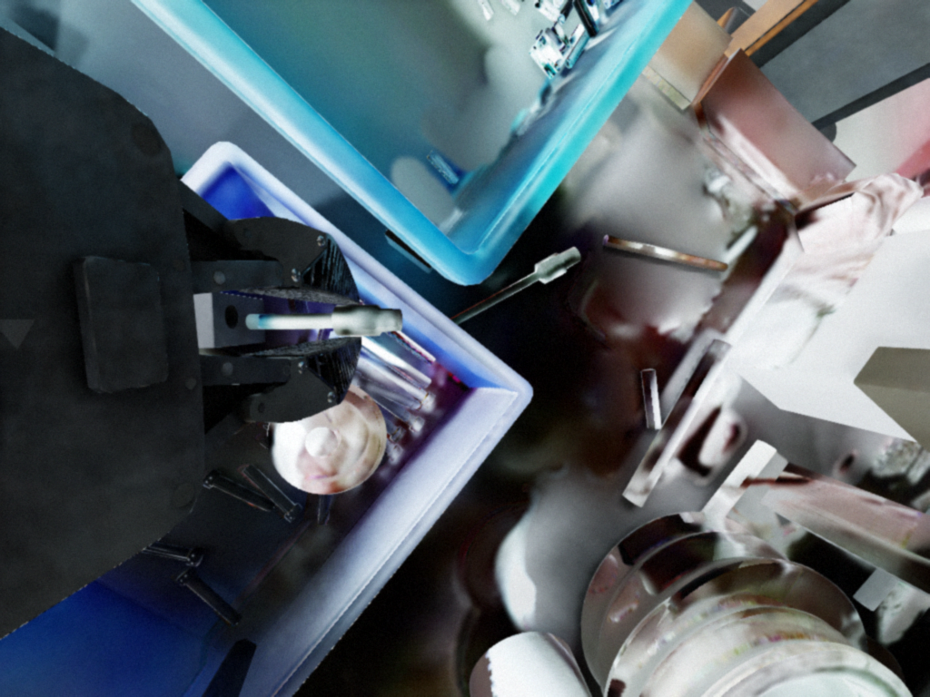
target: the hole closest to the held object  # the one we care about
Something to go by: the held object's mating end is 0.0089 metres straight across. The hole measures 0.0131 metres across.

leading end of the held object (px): (251, 321)
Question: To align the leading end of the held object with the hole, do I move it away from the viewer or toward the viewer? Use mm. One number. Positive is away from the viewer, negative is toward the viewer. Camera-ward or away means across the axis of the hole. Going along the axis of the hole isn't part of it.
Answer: -10.7
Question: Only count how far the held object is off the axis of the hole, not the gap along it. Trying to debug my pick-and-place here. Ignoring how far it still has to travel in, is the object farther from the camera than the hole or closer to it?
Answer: Farther
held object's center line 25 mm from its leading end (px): (292, 321)
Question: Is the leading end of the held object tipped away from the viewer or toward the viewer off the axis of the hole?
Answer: away
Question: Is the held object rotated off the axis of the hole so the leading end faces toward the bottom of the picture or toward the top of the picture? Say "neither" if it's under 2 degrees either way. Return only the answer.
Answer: neither
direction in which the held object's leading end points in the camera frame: [-1.00, 0.01, 0.06]
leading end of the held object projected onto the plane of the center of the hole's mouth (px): (242, 321)
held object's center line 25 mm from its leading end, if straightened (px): (296, 321)
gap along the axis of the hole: 4.8 mm
